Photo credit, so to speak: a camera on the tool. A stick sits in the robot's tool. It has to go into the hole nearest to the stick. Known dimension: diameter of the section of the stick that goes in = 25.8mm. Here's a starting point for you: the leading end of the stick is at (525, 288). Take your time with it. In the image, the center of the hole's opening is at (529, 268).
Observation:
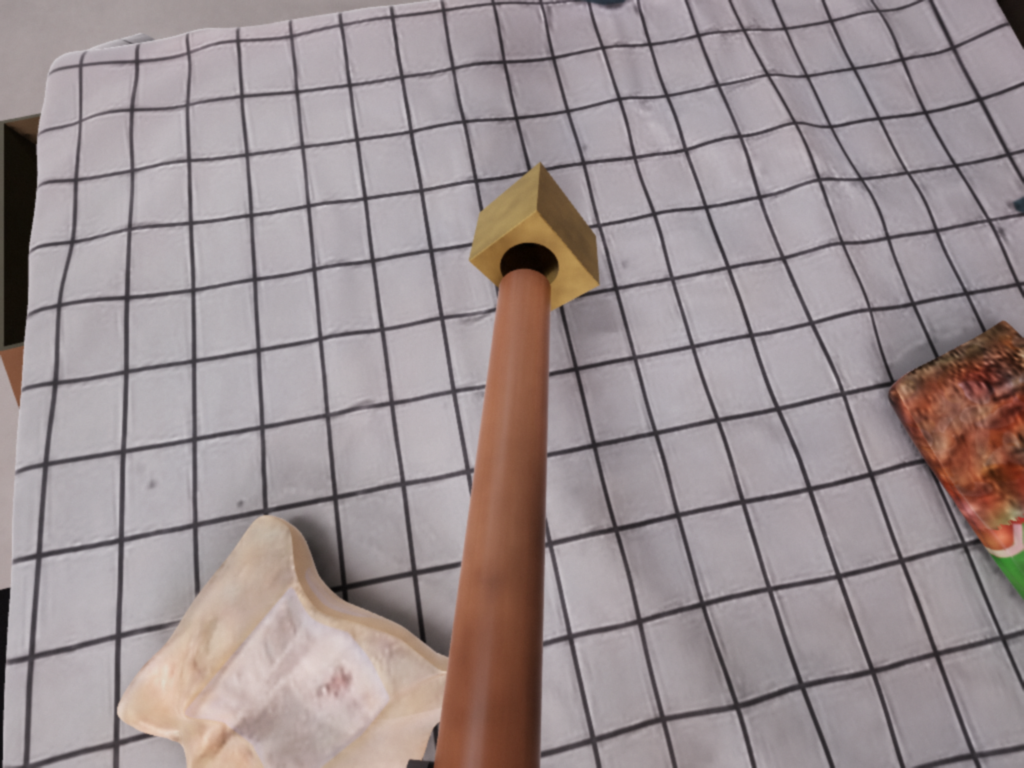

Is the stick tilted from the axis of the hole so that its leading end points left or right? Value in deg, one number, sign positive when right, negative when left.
-0.4

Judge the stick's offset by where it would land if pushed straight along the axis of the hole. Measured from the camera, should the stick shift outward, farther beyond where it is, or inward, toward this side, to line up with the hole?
Inward

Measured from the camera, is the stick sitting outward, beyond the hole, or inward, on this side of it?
Outward
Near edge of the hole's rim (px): (531, 242)
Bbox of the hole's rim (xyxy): [500, 242, 558, 290]
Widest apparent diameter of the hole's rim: 59 px
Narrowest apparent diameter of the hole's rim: 48 px
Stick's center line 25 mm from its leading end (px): (522, 326)
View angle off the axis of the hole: 38.7°
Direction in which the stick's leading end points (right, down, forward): [0.07, -0.83, 0.56]

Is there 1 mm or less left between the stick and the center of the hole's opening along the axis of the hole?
No
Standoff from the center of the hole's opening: 3.1 mm
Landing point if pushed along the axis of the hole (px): (525, 284)
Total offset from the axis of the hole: 10.3 mm
